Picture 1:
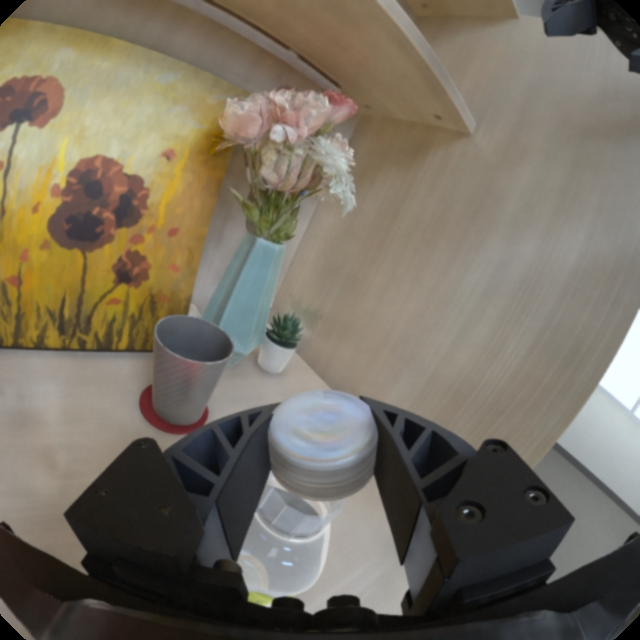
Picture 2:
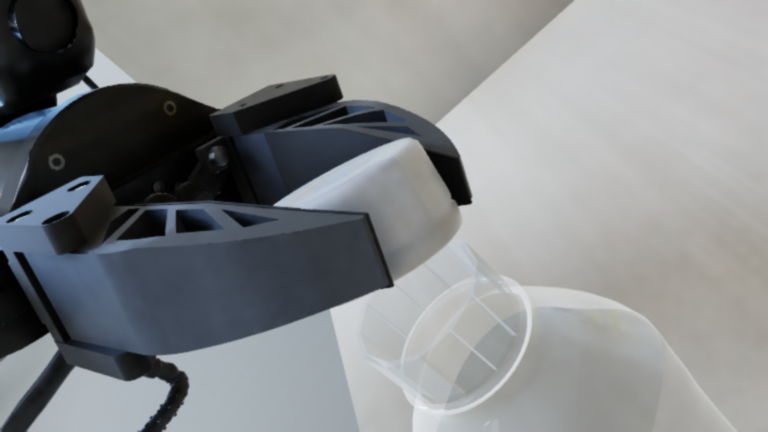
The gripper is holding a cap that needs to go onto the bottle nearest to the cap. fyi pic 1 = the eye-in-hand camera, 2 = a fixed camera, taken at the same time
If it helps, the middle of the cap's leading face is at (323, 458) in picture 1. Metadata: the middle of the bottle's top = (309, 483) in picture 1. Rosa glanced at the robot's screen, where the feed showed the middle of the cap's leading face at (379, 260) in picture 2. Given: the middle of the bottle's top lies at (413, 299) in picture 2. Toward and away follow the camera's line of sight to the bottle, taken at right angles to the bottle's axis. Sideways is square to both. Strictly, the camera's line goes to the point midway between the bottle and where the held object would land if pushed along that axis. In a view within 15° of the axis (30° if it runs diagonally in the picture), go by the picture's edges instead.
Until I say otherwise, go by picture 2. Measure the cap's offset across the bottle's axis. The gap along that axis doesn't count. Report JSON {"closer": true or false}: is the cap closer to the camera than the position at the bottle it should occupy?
{"closer": true}
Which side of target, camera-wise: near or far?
Near.
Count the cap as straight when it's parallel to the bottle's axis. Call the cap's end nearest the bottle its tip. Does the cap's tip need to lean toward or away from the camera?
It needs to lean away from the camera.
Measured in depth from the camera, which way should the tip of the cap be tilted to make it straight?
Away from the camera
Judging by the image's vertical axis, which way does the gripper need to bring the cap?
Down
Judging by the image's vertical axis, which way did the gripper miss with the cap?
Up
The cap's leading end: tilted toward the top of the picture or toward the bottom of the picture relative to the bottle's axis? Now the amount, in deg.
20° down
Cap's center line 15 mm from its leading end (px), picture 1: (323, 432)
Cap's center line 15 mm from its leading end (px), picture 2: (347, 200)
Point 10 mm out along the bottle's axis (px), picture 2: (385, 274)
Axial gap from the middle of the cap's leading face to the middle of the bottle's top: 14 mm
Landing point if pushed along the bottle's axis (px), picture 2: (420, 296)
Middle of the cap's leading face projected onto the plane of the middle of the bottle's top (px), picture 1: (308, 479)
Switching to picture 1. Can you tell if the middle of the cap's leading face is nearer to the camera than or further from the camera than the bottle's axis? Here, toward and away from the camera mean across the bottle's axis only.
Further
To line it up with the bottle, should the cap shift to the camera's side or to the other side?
the camera's side
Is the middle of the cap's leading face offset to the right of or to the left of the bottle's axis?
Left
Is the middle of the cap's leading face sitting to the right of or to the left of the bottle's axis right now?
Left
